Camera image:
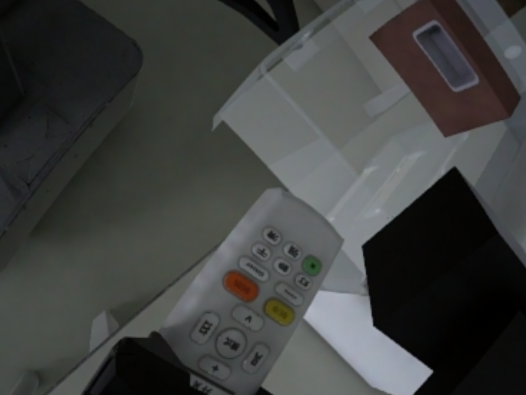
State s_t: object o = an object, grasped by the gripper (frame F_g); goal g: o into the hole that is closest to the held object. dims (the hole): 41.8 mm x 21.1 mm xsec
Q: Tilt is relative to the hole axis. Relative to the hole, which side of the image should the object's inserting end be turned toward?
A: Right
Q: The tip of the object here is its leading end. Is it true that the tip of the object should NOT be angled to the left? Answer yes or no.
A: yes
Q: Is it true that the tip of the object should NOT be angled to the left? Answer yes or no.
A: yes
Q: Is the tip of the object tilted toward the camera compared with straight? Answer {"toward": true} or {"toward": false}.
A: {"toward": true}
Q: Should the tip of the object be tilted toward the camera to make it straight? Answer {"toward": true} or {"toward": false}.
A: {"toward": false}
